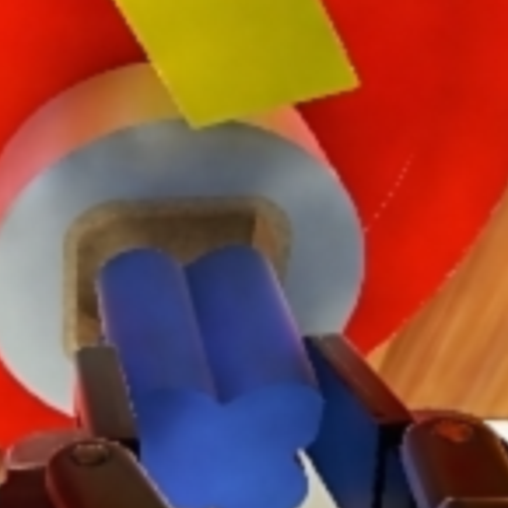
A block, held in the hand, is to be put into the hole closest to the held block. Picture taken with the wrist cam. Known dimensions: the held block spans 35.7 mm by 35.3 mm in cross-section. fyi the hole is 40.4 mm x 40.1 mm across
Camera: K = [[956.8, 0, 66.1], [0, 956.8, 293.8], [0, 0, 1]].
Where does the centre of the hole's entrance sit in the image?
[173, 293]
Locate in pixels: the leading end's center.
[180, 317]
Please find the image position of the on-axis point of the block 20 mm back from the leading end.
[197, 384]
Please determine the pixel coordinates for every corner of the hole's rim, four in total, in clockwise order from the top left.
[78, 211], [284, 207], [256, 365], [74, 371]
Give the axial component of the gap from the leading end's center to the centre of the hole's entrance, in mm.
3.4
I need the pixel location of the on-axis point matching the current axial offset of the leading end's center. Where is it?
[176, 303]
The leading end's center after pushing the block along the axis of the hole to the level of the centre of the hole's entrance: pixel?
[178, 307]
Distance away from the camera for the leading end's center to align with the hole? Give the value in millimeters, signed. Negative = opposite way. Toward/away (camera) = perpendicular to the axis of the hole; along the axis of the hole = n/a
-3.7
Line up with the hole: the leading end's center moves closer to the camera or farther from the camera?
Closer
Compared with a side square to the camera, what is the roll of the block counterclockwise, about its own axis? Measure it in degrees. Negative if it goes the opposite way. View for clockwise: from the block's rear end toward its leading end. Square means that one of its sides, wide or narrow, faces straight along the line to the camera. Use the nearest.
-16
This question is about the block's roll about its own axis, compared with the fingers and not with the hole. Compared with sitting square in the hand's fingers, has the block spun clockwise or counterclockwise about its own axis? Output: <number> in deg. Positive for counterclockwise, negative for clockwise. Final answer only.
-2
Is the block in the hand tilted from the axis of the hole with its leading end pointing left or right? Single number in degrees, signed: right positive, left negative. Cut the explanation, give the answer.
0
